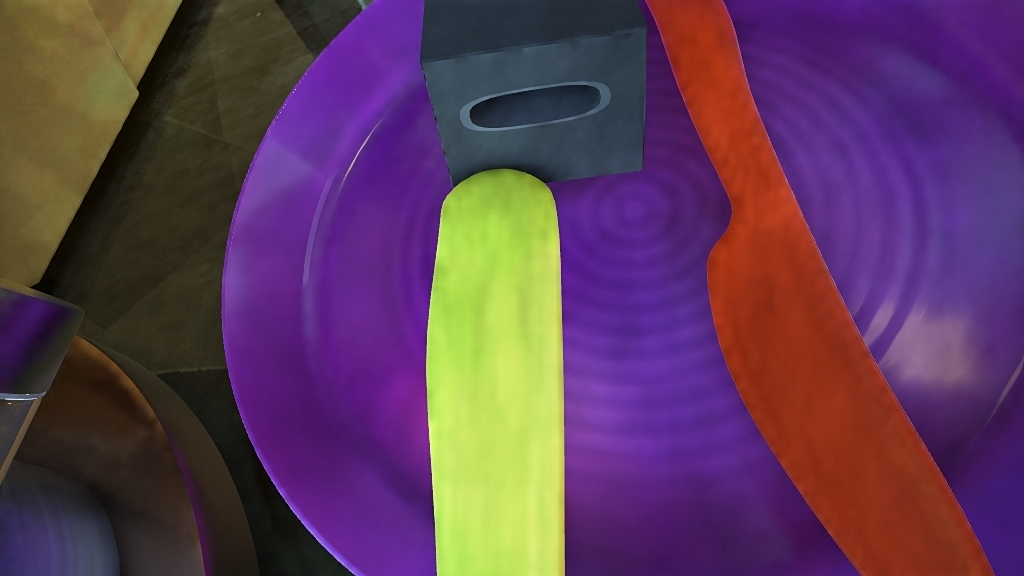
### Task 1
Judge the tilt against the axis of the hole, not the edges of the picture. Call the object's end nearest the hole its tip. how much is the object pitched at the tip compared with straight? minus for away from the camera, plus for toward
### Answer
+4°
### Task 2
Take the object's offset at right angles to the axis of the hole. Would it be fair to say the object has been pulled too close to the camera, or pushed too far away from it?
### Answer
pushed
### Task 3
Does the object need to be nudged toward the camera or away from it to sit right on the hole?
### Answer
Toward it
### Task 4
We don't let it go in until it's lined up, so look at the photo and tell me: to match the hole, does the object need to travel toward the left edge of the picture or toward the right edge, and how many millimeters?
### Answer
Toward the right edge, 7 mm
